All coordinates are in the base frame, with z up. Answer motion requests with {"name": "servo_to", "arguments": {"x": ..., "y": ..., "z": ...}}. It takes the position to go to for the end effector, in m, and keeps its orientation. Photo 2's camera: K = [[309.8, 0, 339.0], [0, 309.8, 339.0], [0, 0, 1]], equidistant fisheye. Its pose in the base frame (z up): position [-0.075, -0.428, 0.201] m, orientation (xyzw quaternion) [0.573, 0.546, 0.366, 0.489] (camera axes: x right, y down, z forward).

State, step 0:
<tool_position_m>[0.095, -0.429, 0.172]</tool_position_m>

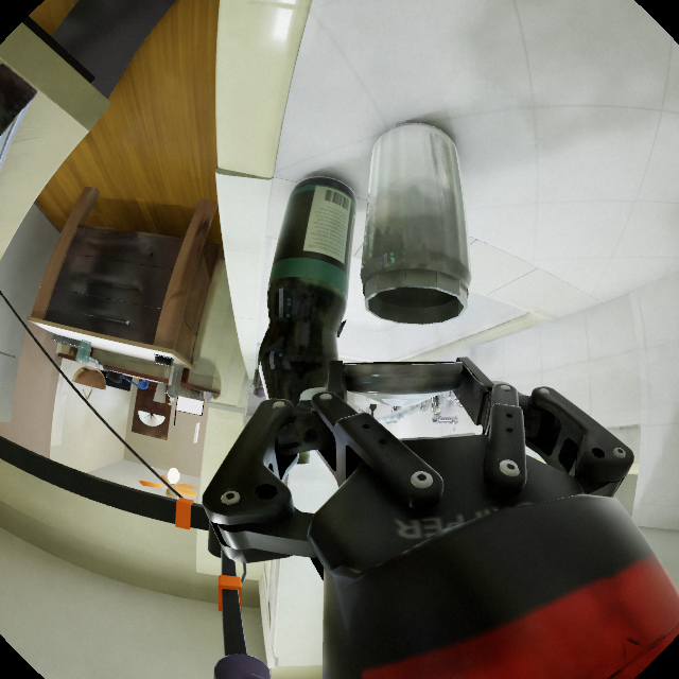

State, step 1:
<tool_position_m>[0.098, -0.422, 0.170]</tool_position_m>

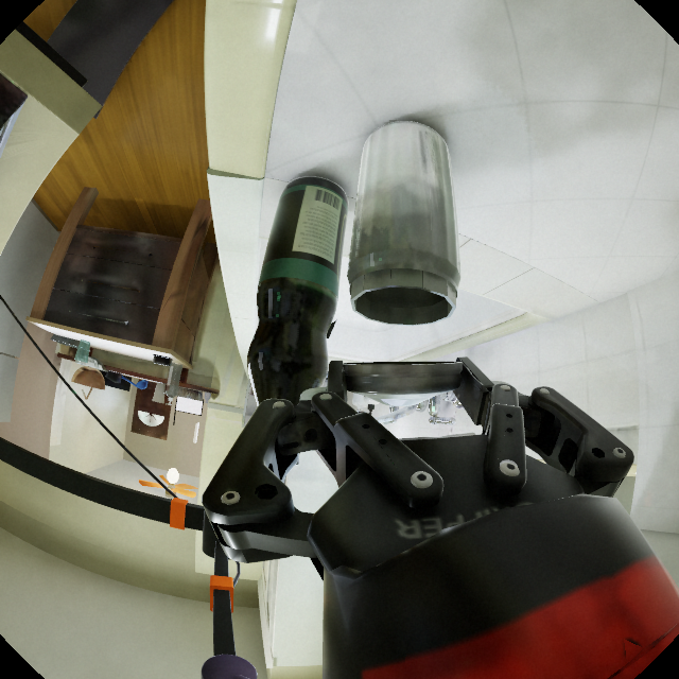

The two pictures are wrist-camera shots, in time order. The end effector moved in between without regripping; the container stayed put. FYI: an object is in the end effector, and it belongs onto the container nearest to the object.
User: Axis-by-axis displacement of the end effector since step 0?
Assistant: [0.003, 0.007, -0.002]
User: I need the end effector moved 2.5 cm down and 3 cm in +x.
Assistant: {"name": "servo_to", "arguments": {"x": 0.128, "y": -0.422, "z": 0.145}}
